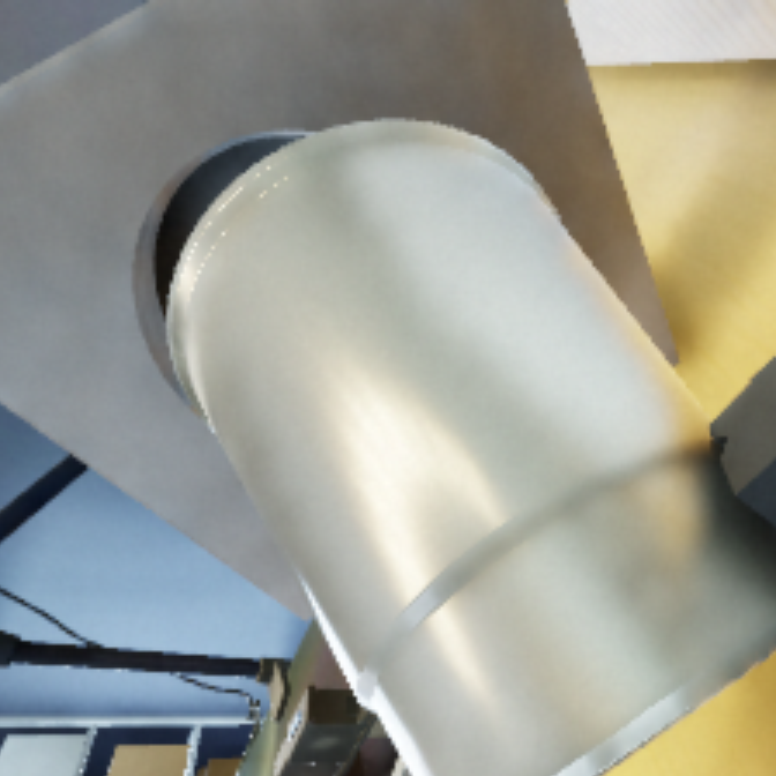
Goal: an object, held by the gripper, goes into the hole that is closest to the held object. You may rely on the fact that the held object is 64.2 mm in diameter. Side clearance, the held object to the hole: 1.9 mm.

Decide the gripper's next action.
Tilt the object's back end 10° left and 24° up in the image, pivoting on its leading end. Move the object 9 mm left and 4 mm down in the image. Then guide it straight in.
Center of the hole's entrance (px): (336, 325)
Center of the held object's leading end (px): (403, 338)
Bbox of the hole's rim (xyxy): [132, 130, 490, 469]
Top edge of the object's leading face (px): (401, 117)
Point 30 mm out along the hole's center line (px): (351, 367)

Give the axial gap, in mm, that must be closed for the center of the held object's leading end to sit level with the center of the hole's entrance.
Can't tell exactly from nearly end-on: probably 22 to 36 mm. A side view would settle it.
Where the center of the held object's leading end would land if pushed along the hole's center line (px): (376, 301)
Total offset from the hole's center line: 10 mm
